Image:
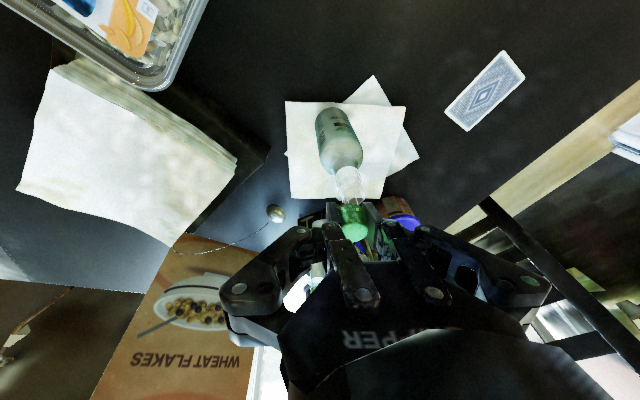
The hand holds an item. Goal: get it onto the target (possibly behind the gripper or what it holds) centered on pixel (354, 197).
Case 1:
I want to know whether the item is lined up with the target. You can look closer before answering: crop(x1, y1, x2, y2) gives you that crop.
crop(300, 170, 400, 270)
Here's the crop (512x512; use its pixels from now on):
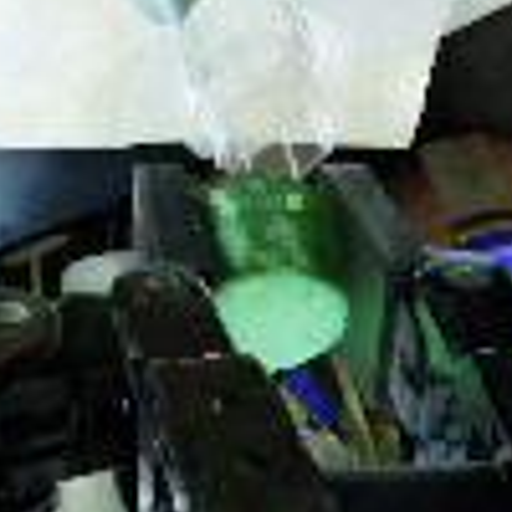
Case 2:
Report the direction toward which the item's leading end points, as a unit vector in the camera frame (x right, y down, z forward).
[-0.06, -0.66, 0.75]
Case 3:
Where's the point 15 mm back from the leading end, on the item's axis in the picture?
(264, 299)
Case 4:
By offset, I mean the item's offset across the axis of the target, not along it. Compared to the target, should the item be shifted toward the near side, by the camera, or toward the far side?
Toward the near side, 2 mm.
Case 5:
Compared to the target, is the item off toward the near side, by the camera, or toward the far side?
Toward the far side, 2 mm.
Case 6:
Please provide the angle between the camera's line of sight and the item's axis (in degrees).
47 degrees
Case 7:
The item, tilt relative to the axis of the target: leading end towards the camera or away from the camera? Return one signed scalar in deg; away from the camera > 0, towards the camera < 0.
1
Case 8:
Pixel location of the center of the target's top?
(276, 141)
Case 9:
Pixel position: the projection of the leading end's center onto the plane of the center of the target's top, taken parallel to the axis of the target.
(231, 162)
